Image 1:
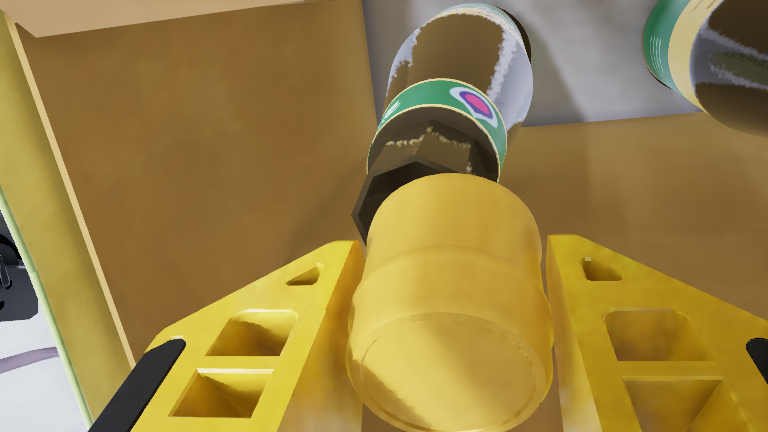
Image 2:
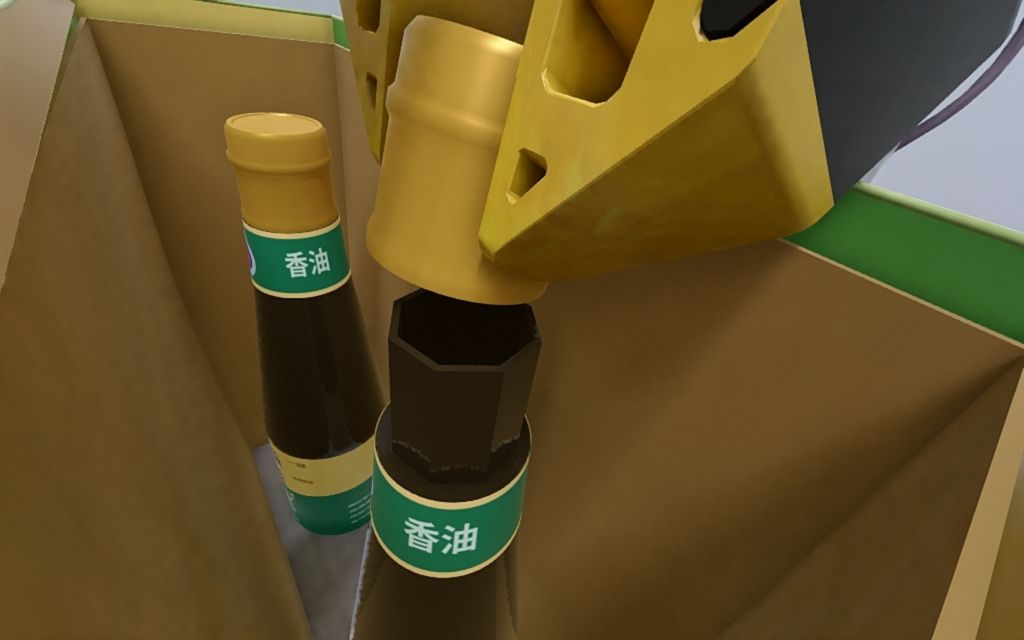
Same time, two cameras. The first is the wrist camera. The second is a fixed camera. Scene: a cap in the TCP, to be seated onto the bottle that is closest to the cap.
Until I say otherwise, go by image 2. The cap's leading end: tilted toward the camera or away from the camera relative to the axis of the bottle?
Toward
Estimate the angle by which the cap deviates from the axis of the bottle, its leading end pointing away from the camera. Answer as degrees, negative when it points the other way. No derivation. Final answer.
-9
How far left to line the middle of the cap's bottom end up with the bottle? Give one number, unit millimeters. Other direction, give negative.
-2.1
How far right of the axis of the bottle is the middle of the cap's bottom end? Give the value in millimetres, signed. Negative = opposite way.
-2.1
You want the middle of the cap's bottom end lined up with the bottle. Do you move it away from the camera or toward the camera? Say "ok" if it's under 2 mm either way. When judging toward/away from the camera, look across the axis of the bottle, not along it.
Toward
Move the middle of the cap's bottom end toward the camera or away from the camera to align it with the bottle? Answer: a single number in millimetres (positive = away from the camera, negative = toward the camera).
-8.4
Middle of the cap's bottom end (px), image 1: x=452, y=245
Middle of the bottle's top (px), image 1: x=415, y=219
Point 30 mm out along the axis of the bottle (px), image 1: x=391, y=288
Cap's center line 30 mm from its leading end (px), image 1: x=447, y=362
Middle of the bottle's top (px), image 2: x=466, y=320
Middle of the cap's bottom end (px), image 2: x=460, y=259
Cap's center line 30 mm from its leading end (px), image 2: x=507, y=83
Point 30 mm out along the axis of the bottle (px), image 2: x=482, y=149
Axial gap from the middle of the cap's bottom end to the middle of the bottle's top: 7.7 mm
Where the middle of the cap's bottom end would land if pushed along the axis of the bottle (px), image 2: x=457, y=293
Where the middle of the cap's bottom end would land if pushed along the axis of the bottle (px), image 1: x=455, y=229
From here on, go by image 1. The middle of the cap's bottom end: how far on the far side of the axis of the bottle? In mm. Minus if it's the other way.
0.1
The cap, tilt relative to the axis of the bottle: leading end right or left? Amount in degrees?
Left, 6 deg
